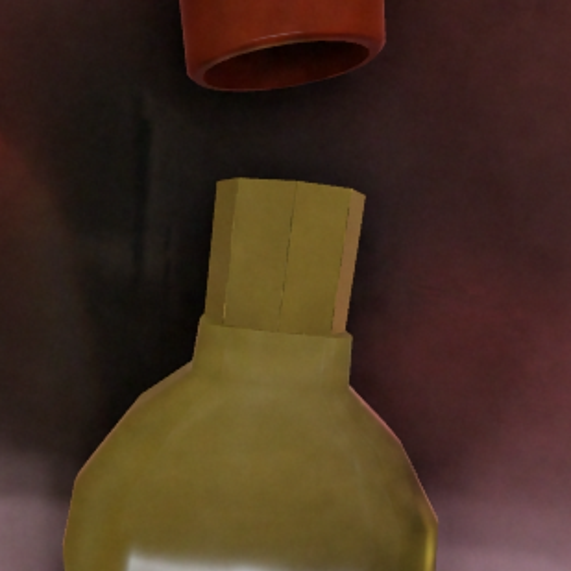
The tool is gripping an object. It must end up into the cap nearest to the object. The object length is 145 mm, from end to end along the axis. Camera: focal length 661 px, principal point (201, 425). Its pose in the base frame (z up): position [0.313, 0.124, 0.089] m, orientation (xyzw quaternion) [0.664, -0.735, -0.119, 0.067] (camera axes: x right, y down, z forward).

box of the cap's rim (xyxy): [203, 40, 369, 89]
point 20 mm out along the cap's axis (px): (298, 263)
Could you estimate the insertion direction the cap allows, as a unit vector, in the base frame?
[1.00, 0.00, 0.00]
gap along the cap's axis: 12.1 mm
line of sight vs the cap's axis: 77.4°
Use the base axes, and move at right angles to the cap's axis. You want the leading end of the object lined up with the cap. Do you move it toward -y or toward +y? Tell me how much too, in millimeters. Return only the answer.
-y, 0.4 mm
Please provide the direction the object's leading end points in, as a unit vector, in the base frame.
[0.98, -0.20, -0.01]
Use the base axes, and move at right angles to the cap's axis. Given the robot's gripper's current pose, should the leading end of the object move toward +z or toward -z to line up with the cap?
-z
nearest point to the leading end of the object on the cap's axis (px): (293, 188)
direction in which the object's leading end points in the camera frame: [0.10, -0.96, -0.26]
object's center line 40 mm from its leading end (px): (248, 531)
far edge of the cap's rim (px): (286, 86)
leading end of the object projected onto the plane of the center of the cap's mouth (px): (282, 64)
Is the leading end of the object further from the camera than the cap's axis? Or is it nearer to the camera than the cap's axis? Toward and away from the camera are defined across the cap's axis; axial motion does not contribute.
nearer
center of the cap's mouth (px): (284, 67)
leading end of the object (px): (291, 188)
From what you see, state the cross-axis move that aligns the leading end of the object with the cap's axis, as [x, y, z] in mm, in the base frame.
[0.0, -0.4, -1.5]
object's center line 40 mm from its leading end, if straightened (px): (315, 531)
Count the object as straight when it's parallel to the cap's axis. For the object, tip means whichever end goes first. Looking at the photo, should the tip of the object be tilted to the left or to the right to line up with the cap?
To the left.
